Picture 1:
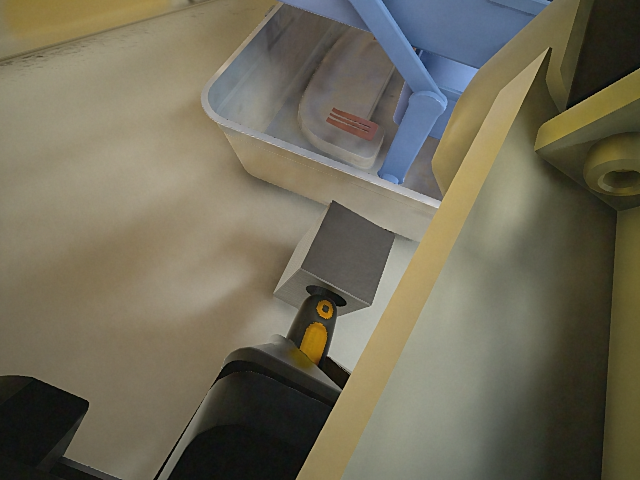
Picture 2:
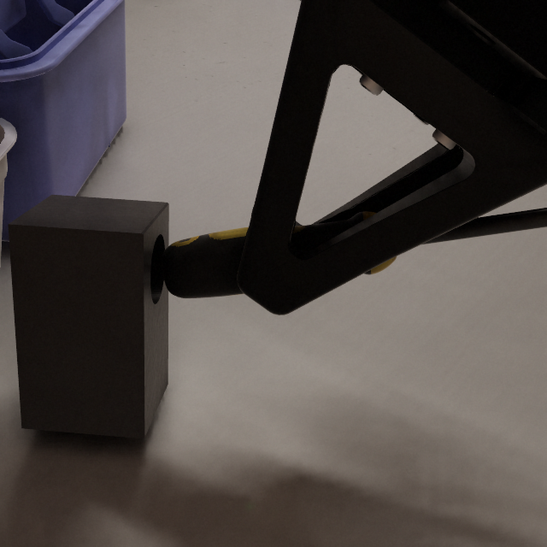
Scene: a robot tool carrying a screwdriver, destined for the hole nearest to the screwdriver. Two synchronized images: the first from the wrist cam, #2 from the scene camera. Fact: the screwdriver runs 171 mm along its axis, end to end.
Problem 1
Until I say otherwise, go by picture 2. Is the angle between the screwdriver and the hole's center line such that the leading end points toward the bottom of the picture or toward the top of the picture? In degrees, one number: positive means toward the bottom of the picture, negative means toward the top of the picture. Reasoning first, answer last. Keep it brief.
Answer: Leading end at [164, 272]
50 mm back along its center line: [347, 245]
If it were straight, that would be at [348, 285]
The difference has a component of 39.1 px toward the top of the picture
At about 3.76 px/mm, that's 39.1 / 3.76 = 10.4 mm
Its rear end leans asin(10.4 / 50) = 12° that way, so its leading end points toward the bottom of the picture
Final answer: 12

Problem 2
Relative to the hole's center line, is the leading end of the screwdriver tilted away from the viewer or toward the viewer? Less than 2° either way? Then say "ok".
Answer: away
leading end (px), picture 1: [322, 299]
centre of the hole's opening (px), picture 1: [325, 296]
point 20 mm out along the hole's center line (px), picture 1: [307, 341]
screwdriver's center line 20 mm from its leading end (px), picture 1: [307, 343]
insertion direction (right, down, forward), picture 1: [0.38, -0.82, 0.43]
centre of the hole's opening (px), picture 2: [158, 269]
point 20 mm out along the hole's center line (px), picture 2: [231, 274]
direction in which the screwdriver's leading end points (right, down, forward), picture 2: [-0.98, 0.14, 0.13]
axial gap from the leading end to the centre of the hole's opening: 1.9 mm
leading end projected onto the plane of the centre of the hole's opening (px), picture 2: [157, 271]
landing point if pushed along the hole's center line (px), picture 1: [324, 295]
